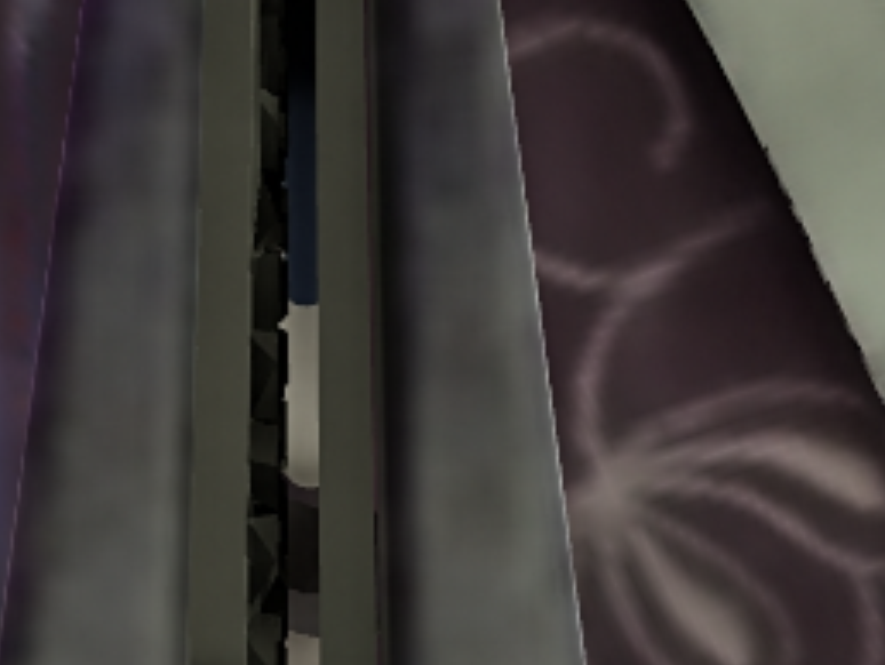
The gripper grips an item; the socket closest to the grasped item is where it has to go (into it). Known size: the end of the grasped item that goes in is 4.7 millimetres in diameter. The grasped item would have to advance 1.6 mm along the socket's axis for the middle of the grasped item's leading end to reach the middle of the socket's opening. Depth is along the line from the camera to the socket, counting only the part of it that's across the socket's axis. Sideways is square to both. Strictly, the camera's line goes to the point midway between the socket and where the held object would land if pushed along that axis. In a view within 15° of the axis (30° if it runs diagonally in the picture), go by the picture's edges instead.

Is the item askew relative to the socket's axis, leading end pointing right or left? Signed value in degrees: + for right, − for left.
+20
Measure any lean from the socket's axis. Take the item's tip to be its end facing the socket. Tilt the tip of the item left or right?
Left
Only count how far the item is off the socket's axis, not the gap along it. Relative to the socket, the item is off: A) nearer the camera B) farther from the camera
B
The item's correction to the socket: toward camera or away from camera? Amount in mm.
Toward camera, 3.4 mm.
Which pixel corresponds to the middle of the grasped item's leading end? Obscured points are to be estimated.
(310, 477)
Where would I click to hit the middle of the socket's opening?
(300, 546)
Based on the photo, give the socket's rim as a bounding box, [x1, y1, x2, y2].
[247, 499, 353, 594]
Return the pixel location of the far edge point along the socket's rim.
(321, 510)
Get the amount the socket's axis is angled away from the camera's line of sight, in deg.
45°
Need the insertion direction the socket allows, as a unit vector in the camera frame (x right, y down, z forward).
[-0.31, 0.76, 0.57]
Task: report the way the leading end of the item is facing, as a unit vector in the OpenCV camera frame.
[0.07, 0.80, 0.59]
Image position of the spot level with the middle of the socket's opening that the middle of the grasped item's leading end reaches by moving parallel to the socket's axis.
(300, 495)
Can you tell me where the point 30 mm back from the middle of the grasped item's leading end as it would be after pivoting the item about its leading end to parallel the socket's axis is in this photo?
(523, 105)
